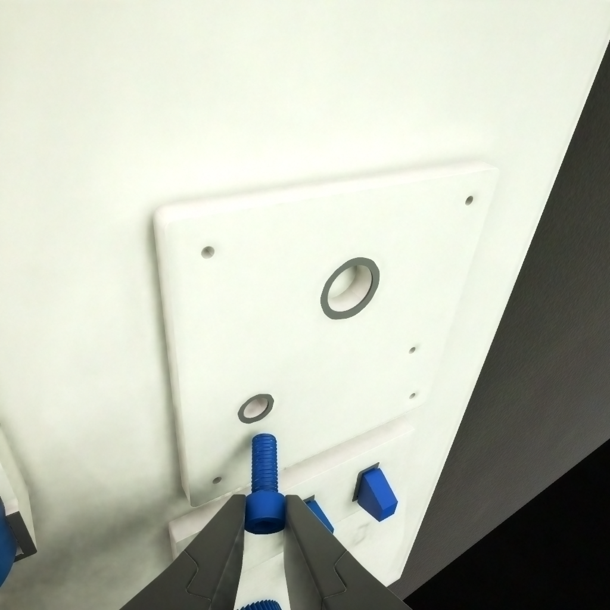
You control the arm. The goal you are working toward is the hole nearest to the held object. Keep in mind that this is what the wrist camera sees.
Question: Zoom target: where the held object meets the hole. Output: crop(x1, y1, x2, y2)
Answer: crop(200, 340, 410, 550)
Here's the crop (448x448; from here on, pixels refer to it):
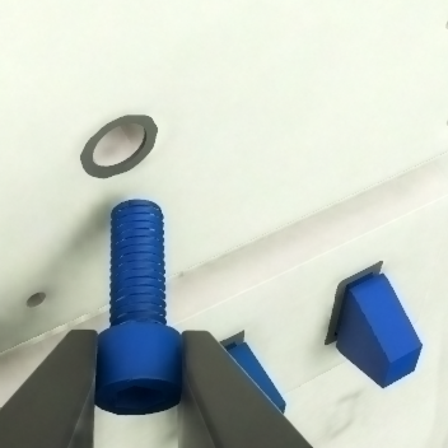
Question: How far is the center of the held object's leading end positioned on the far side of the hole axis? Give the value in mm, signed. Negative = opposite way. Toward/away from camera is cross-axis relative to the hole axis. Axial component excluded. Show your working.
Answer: Leading end at [137, 213], hole at [120, 146]
Gap along the axis ≈ 5.4 mm
Pushed straight in, it lands at [121, 188]
Its miss has a component of 35.8 px to the far side
Scale that way ≈ 3.82 px/mm
Offset = 35.8 / 3.82 = 9.4 mm
Answer: 9.4
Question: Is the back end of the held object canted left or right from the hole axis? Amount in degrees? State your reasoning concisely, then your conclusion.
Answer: Leading end at [137, 213]
20 mm back along its center line: [138, 340]
If it were straight, that would be at [201, 314]
The difference has a component of 67.7 px left
At about 7.31 px/mm, that's 67.7 / 7.31 = 9.3 mm
Its back end leans asin(9.3 / 20) = 28° that way, so its leading end points right
Answer: left, 28°
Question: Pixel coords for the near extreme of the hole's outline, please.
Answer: [110, 130]
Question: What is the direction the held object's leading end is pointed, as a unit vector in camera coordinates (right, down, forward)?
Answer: [-0.07, -0.70, 0.71]
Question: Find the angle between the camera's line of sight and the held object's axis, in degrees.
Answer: 60°
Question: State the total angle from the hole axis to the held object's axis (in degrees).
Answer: 28°
